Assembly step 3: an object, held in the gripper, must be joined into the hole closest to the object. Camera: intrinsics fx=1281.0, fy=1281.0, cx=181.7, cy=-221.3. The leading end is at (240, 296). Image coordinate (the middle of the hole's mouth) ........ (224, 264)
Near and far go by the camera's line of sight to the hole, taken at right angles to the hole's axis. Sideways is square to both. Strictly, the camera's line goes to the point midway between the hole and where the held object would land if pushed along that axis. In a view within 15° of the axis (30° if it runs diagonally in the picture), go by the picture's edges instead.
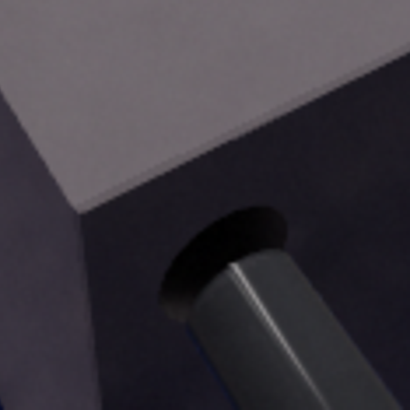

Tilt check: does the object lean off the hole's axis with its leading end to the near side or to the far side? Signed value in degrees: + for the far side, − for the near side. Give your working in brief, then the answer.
If it were straight, the object would be seen about 62° from end-on
It's seen about 63° from end-on
Its tail end leans 63 - 62 = 1° to the far side, so its leading end points to the near side
Answer: -1
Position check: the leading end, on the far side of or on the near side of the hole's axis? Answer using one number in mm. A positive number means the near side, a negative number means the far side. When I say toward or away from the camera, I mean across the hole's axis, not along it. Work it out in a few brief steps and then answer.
Leading end at (240, 296), hole at (224, 264)
Gap along the axis ≈ 1.6 mm
Pushed straight in, it lands at (229, 281)
Its miss has a component of 16.4 px to the far side
Scale that way ≈ 6.55 px/mm
Offset = 16.4 / 6.55 = 2.5 mm
Answer: -2.5
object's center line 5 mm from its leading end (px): (275, 348)
